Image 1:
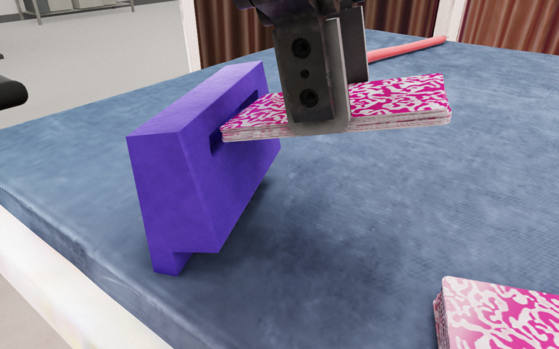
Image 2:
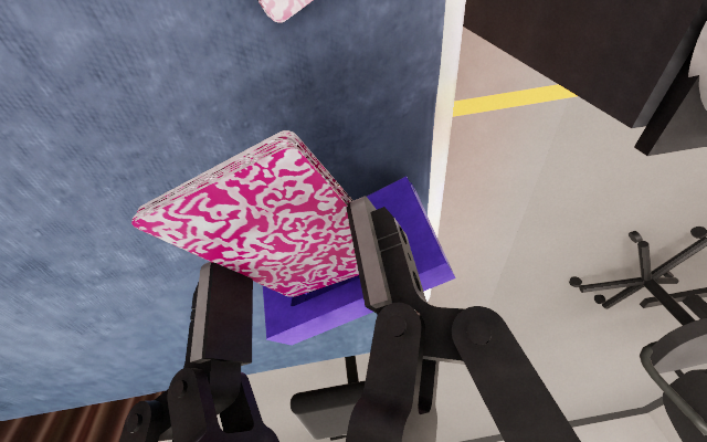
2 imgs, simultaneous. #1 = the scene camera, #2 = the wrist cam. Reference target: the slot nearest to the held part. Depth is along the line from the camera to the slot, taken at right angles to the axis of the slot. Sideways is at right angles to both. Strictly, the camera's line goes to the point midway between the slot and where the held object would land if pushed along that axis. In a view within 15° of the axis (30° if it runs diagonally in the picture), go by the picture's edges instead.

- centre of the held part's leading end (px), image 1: x=242, y=115
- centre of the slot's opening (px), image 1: x=237, y=119
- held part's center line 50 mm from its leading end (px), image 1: x=349, y=104
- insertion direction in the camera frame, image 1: [-0.94, 0.05, 0.33]
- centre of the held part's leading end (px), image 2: x=343, y=276
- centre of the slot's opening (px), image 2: x=342, y=275
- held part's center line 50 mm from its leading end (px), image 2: x=283, y=236
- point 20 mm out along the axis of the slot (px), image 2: x=323, y=262
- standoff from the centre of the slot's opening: 4 mm
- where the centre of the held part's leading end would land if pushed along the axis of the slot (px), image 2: x=346, y=278
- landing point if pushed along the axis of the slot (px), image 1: x=235, y=116
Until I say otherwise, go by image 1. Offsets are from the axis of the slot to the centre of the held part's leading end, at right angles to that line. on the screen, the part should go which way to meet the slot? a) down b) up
a
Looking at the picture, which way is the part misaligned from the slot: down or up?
Up
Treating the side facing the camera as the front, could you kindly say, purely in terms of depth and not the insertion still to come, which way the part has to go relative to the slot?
Toward the back
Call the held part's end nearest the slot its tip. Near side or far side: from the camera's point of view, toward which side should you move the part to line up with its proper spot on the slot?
Far side
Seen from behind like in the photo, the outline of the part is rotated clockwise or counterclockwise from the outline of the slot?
clockwise
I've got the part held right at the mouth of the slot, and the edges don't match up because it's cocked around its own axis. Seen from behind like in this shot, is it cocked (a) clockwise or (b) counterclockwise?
a
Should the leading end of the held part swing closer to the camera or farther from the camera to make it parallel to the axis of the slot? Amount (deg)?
closer, 0.8 degrees
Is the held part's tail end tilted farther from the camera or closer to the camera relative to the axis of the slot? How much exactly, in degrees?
closer, 0.8 degrees
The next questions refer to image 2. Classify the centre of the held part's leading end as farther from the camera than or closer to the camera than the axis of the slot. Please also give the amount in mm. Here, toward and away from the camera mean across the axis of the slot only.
closer, 3 mm
